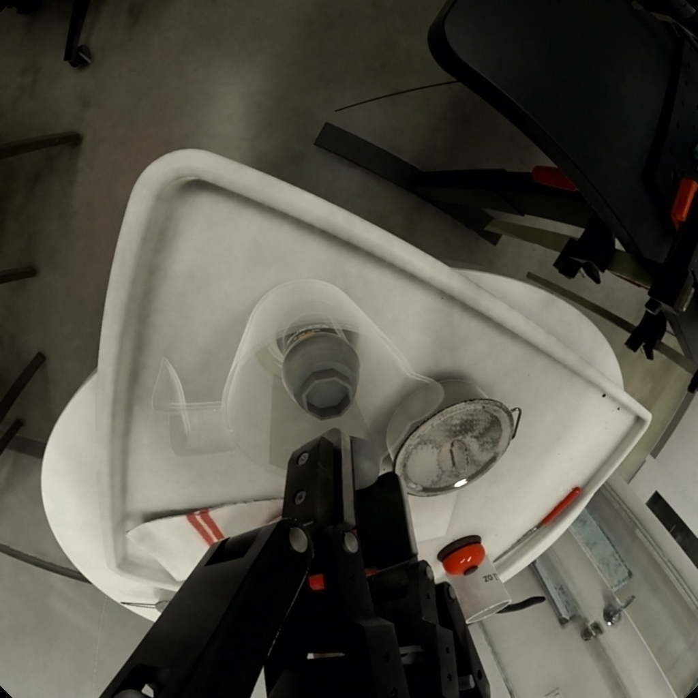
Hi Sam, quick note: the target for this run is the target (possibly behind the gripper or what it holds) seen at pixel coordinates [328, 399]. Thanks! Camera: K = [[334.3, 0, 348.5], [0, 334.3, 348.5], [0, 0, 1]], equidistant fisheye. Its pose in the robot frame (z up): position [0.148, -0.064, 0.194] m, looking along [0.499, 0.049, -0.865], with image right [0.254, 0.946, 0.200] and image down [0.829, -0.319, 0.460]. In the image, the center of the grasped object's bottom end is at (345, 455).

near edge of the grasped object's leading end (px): (338, 434)
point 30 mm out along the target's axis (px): (340, 446)
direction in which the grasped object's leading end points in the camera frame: [0.11, -0.66, 0.75]
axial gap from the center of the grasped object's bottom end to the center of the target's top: 24.7 mm
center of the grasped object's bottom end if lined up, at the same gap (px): (337, 437)
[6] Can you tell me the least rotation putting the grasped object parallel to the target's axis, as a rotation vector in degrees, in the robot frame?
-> [-20, -8, 0]
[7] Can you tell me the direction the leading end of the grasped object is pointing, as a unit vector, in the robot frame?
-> [-0.14, 0.35, -0.93]
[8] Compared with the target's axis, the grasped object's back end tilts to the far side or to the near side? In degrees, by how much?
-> far side, 11°
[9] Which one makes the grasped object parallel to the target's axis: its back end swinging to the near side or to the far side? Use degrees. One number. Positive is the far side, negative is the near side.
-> -11
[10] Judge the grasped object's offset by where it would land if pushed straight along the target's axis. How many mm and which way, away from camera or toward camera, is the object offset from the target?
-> 11.2 mm away from the camera.
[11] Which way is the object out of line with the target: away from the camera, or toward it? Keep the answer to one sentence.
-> It is out of line away from the camera.
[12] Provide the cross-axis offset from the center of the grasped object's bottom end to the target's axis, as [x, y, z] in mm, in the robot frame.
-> [-11.3, -0.1, 0.0]
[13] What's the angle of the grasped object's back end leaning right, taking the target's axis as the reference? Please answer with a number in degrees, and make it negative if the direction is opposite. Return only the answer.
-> -19
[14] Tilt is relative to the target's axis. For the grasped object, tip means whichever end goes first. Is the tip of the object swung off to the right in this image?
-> Yes.
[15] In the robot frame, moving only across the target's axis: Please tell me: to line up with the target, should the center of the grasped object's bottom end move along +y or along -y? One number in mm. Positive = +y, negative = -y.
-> -0.1
